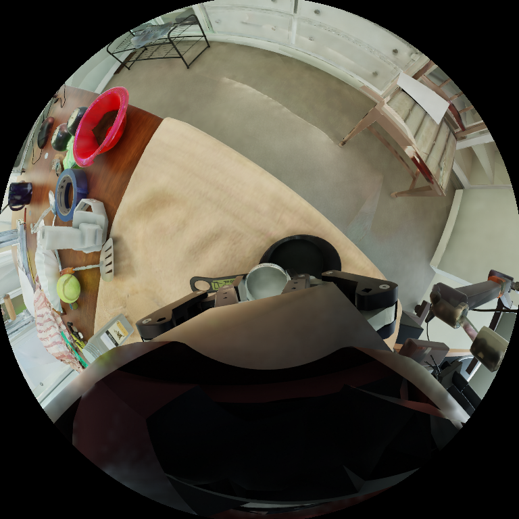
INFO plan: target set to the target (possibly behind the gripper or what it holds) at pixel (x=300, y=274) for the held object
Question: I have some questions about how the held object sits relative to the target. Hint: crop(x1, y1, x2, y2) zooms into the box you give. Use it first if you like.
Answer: crop(170, 120, 400, 350)
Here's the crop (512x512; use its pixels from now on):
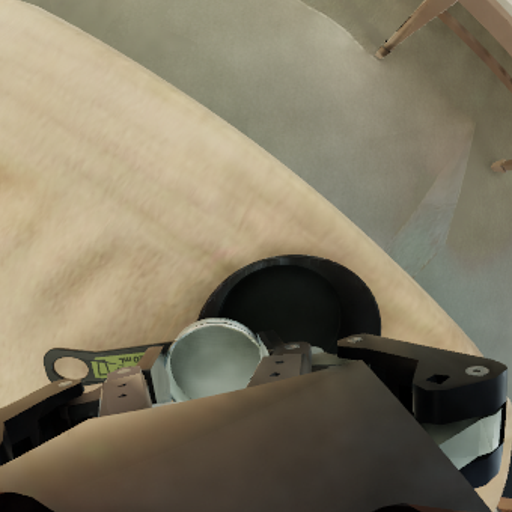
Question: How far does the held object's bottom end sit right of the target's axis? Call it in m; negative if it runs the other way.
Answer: -0.0338
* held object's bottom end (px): (217,363)
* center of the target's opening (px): (289,343)
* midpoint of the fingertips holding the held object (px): (215,360)
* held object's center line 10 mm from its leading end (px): (216,372)
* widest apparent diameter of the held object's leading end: 96 px
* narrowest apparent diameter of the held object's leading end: 88 px
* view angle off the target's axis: 20.1°
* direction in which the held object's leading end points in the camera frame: [0.06, -0.25, 0.97]
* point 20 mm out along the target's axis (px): (297,357)
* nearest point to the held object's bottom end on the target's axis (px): (295,353)
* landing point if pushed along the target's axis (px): (217,352)
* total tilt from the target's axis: 1.5°
